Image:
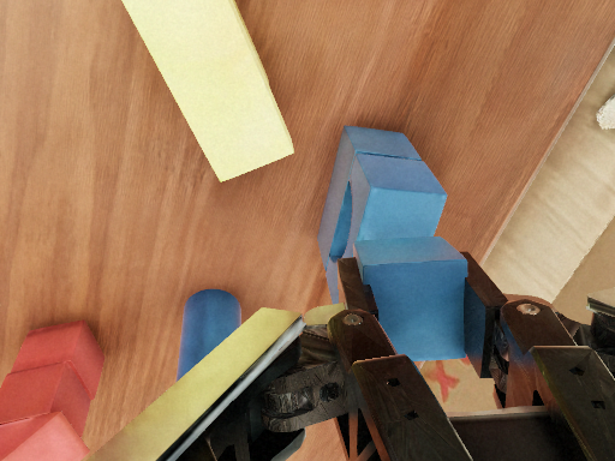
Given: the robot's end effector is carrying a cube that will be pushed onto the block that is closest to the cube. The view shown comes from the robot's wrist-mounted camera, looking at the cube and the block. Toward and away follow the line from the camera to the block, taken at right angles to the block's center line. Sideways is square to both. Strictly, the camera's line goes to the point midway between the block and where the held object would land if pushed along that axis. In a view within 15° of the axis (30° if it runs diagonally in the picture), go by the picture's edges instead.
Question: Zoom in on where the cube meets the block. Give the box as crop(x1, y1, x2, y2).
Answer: crop(240, 60, 600, 420)
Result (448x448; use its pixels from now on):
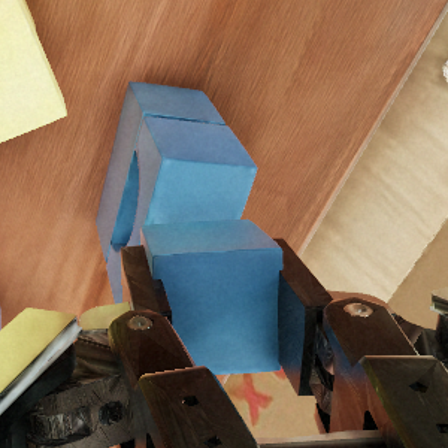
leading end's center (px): (195, 275)
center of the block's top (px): (184, 249)
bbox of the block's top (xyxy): [117, 157, 259, 326]
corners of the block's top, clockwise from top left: (162, 157), (259, 168), (202, 326), (117, 321)
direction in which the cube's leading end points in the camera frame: [-0.02, -0.22, 0.98]
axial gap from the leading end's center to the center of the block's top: 26 mm
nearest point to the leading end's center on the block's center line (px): (207, 303)

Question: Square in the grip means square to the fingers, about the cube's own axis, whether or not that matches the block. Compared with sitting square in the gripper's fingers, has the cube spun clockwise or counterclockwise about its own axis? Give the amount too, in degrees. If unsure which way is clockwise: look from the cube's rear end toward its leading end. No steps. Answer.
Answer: 0.0°

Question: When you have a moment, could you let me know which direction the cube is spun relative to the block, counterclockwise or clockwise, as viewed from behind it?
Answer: Counterclockwise

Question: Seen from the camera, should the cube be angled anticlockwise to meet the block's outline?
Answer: No

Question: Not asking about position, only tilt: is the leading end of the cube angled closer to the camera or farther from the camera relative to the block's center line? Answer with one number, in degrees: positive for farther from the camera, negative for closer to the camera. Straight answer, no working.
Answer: 20.6

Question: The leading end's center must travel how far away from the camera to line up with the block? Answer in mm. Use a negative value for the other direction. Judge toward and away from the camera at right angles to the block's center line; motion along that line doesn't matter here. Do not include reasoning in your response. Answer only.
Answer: 11

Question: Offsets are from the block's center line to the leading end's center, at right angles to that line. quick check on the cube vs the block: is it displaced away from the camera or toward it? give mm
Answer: toward the camera, 11 mm
